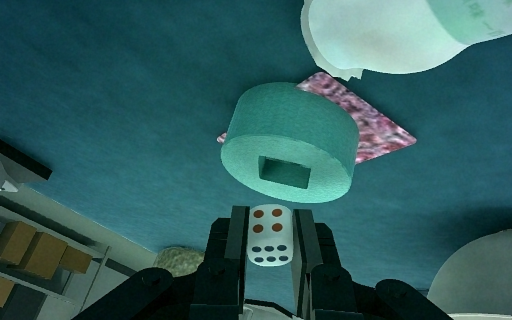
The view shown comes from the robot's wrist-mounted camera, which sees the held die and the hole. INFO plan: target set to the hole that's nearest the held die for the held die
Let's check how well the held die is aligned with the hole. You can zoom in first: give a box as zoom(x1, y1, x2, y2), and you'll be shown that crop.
zoom(190, 110, 380, 300)
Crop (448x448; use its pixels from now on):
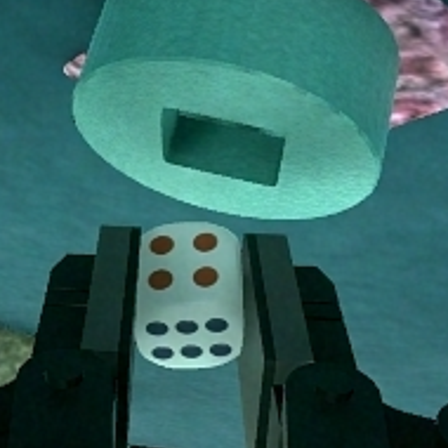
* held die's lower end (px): (191, 253)
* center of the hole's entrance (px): (220, 148)
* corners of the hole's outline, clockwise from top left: (160, 105), (286, 133), (276, 188), (162, 162)
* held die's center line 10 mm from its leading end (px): (189, 300)
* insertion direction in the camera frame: [0.26, -0.85, 0.46]
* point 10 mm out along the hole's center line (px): (208, 197)
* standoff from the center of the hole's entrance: 22.0 mm
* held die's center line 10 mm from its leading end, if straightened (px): (176, 307)
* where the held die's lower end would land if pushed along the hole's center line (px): (220, 142)

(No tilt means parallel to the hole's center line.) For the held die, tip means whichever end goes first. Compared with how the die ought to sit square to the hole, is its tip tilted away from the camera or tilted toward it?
Away from the camera

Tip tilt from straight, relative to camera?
20° away from the camera.

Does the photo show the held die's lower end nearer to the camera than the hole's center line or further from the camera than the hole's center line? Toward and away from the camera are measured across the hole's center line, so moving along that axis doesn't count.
nearer

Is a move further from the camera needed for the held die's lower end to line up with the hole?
yes

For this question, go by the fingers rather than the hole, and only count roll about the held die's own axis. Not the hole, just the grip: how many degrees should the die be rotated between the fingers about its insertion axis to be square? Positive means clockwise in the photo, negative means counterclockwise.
10°

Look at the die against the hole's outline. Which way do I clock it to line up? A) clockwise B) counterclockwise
A

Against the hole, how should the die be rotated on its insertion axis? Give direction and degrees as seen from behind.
Clockwise 9°

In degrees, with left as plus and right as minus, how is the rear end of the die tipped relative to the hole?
-10°

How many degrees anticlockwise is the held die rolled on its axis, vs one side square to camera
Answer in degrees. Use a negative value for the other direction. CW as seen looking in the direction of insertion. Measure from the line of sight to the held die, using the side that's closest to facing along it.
8
